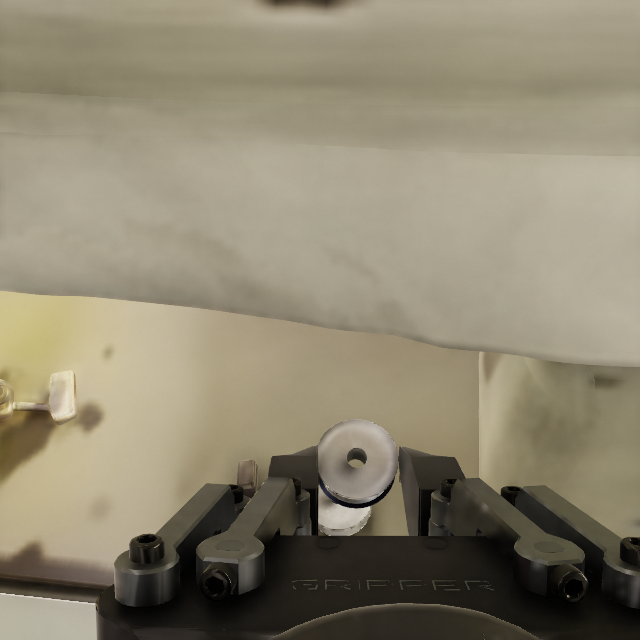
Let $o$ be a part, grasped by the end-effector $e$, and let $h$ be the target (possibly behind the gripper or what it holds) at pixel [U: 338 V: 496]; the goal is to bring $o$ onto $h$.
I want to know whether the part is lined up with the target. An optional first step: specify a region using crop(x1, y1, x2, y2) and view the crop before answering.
crop(270, 360, 510, 600)
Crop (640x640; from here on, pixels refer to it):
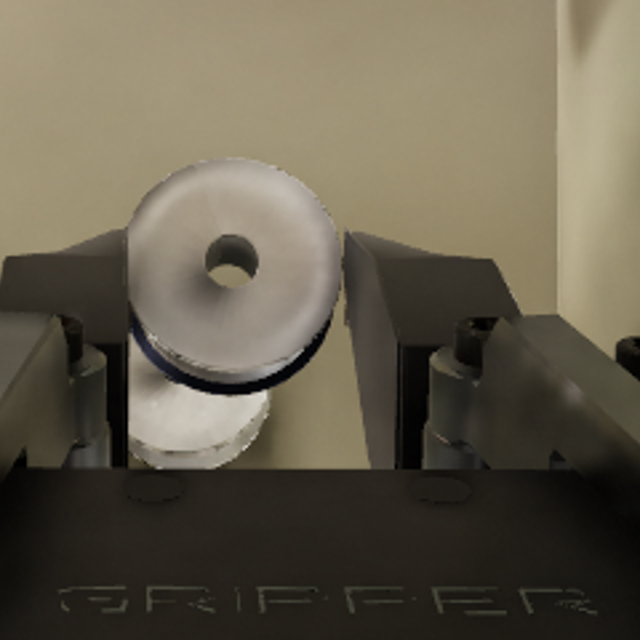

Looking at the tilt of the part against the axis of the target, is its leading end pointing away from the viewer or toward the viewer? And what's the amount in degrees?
Away, 1 degree

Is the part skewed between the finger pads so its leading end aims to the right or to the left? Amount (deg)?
0 degrees

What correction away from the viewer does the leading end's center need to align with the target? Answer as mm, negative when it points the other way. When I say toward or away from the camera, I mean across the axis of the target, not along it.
7.1

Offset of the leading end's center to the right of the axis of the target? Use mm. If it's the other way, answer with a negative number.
6.5

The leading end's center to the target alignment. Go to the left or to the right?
Left

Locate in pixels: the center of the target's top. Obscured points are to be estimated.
[182, 363]

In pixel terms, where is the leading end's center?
[227, 290]

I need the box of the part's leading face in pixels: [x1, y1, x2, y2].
[121, 191, 333, 396]

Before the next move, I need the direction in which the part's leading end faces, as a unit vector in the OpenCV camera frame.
[0.00, 0.50, 0.86]

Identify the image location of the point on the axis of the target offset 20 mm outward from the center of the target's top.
[178, 316]

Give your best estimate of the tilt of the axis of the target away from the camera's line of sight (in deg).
18 degrees

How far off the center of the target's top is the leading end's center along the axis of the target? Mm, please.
48.3 mm

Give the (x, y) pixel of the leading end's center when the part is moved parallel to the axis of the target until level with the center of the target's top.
[231, 409]

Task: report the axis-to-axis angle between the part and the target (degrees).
3 degrees
